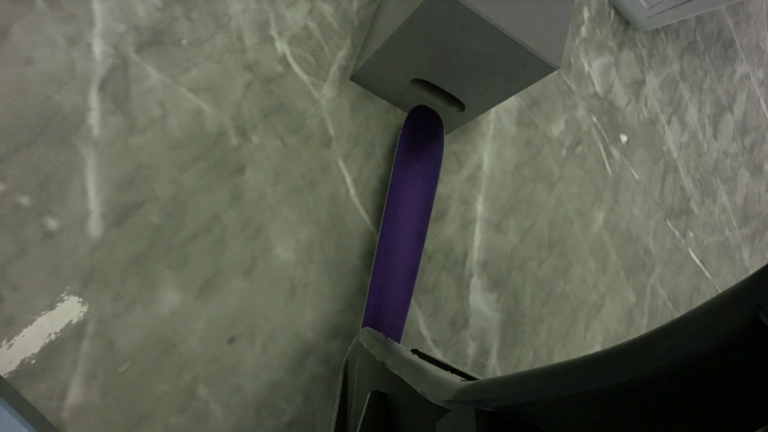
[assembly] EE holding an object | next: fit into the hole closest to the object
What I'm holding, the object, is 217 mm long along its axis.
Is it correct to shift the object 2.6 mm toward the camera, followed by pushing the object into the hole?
No. Swing the object's rear end 4° left and 6° away from the camera, pivoting on its leading end. Then make that move, and slide it straight in.

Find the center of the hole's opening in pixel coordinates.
(437, 95)

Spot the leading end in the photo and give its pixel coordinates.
(428, 108)

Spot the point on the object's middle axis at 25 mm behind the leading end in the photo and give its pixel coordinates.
(416, 167)

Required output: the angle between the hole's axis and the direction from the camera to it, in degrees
55°

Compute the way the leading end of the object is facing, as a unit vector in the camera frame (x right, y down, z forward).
[0.21, -0.87, 0.45]

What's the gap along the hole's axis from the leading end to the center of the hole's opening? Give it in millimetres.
4.6 mm

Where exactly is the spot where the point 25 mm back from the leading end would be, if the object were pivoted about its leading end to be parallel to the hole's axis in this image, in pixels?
(409, 169)

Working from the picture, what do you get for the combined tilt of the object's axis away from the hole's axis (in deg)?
7°
